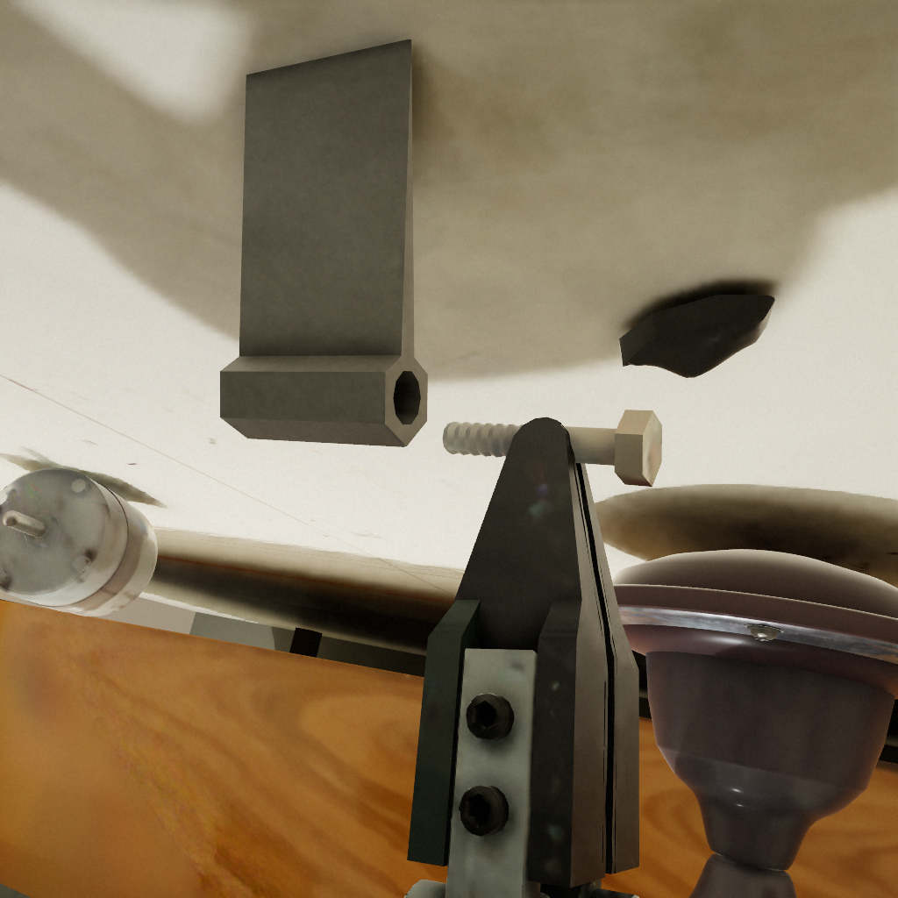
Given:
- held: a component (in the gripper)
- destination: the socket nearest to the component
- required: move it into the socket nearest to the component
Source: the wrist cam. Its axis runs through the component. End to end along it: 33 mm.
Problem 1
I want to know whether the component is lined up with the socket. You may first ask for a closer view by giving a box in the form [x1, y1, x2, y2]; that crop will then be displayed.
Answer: [380, 300, 690, 610]
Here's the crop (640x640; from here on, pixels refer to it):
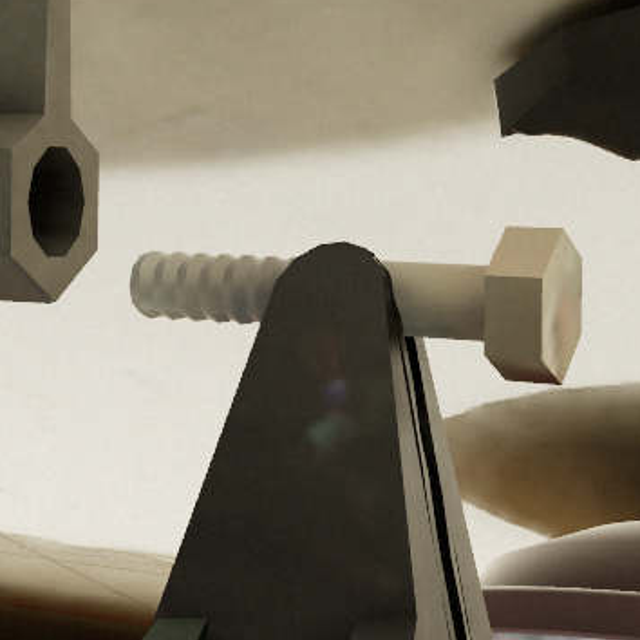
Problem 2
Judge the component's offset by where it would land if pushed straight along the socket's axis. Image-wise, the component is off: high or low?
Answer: Low
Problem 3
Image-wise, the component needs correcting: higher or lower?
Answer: Higher
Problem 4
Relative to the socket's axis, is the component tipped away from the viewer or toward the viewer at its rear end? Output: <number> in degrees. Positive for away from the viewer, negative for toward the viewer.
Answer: -4
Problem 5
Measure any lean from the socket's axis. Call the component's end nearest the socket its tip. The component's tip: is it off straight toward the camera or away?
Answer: Away, by 4°.
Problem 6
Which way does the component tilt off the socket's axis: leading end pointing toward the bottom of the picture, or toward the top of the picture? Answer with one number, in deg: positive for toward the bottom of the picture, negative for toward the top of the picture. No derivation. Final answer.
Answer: 0
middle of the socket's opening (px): (57,202)
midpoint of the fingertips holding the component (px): (351,239)
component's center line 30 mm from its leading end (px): (513,304)
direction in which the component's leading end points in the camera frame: [-0.86, -0.06, 0.51]
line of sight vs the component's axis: 60°
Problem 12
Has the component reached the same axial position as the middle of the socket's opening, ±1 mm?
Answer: no
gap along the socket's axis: 0.0083 m
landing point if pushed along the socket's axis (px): (54,279)
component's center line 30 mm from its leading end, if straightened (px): (521,301)
